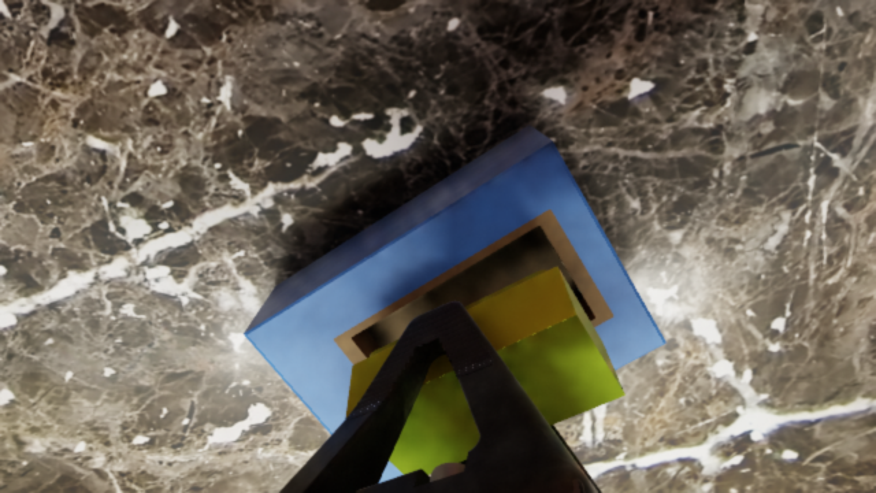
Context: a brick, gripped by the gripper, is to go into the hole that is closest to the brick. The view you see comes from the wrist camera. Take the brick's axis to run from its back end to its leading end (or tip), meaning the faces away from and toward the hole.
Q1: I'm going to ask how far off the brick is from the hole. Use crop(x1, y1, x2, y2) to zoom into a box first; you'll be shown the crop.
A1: crop(230, 13, 710, 493)
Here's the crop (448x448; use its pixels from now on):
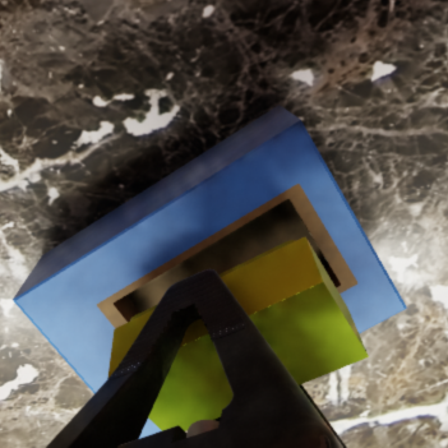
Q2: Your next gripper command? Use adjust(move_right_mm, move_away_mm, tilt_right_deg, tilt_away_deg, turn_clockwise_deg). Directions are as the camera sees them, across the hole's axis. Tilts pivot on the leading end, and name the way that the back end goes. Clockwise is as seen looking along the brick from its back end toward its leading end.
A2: adjust(0.0, 3.2, 1, -14, -1)
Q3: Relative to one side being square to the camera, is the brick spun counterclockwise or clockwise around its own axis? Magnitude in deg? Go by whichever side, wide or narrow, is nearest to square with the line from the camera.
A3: counterclockwise, 23°
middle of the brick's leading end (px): (228, 307)
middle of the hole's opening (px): (226, 294)
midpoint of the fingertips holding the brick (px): (224, 320)
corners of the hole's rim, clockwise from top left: (112, 303), (288, 198), (341, 284), (172, 378)
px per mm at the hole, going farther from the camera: 2.6
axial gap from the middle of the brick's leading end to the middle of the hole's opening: 14.1 mm
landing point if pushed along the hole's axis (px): (225, 285)
